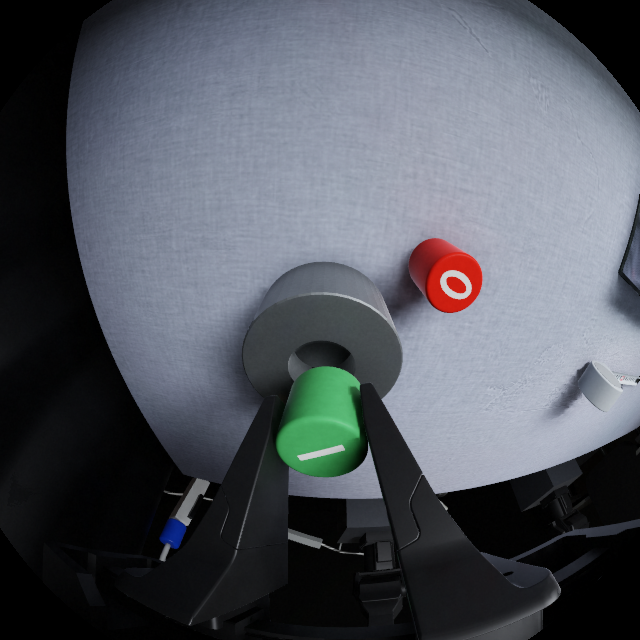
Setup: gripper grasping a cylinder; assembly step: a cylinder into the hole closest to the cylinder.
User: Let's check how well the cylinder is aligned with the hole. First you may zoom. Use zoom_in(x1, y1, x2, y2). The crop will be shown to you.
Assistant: zoom_in(250, 300, 450, 500)
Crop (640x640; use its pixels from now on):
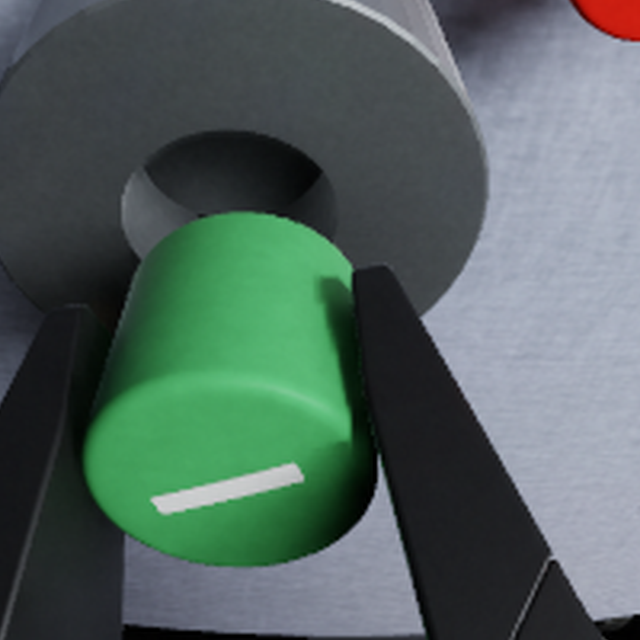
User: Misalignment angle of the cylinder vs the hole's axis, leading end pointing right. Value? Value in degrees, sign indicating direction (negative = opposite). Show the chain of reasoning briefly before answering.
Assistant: Leading end at [247, 307]
20 mm back along its center line: [234, 422]
If it were straight, that would be at [244, 442]
The difference has a component of 11.4 px left
At about 9.73 px/mm, that's 11.4 / 9.73 = 1.2 mm
Its back end leans asin(1.2 / 20) = 3° that way, so its leading end points right
Answer: 3
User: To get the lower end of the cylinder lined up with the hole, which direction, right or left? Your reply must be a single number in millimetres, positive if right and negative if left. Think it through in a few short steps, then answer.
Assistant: Leading end at [247, 307], hole at [229, 219]
Gap along the axis ≈ 15.9 mm
Pushed straight in, it lands at [248, 223]
Its miss has a component of 19.1 px right
Scale that way ≈ 7.39 px/mm
Offset = 19.1 / 7.39 = 2.6 mm
Answer: -2.6
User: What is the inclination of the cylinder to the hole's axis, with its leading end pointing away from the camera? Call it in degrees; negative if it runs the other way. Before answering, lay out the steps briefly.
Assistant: If it were straight, the cylinder would be seen about 46° from end-on
It's seen about 37° from end-on
Its back end leans 46 - 37 = 9° towards the camera, so its leading end points away from the camera
Answer: 9
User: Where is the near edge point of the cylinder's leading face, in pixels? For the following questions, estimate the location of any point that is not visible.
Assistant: [252, 207]
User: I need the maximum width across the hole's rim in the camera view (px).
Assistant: 218 px
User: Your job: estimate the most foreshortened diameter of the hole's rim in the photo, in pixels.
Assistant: 166 px
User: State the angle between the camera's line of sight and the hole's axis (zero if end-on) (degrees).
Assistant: 40°
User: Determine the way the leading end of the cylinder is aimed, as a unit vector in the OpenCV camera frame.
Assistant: [0.09, -0.35, 0.93]
